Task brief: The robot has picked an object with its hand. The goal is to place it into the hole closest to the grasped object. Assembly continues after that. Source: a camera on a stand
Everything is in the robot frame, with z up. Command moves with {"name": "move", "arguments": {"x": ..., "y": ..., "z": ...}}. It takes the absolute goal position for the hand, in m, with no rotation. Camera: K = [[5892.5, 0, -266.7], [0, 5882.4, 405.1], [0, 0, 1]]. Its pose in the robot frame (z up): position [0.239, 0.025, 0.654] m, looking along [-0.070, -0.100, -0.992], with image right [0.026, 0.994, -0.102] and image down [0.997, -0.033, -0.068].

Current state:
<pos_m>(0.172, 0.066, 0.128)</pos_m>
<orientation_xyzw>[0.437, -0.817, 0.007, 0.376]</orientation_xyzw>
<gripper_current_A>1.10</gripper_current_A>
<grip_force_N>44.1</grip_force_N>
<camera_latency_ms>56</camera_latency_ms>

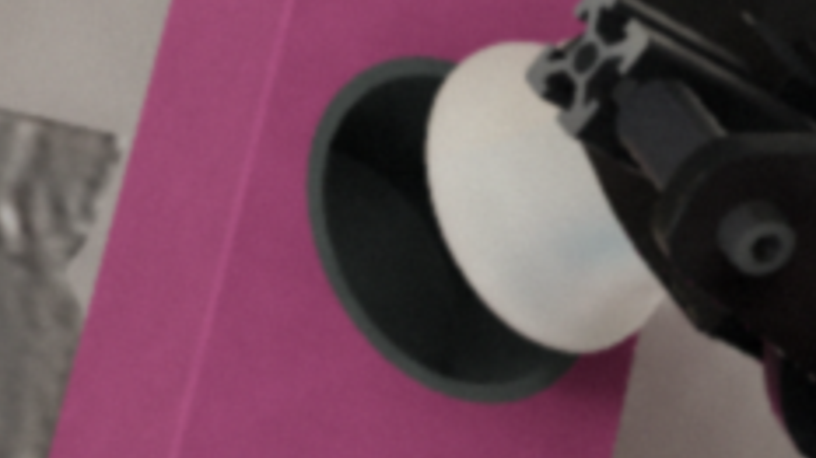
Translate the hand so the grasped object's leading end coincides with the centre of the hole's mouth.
{"name": "move", "arguments": {"x": 0.174, "y": 0.058, "z": 0.124}}

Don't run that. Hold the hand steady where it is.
{"name": "move", "arguments": {"x": 0.172, "y": 0.066, "z": 0.128}}
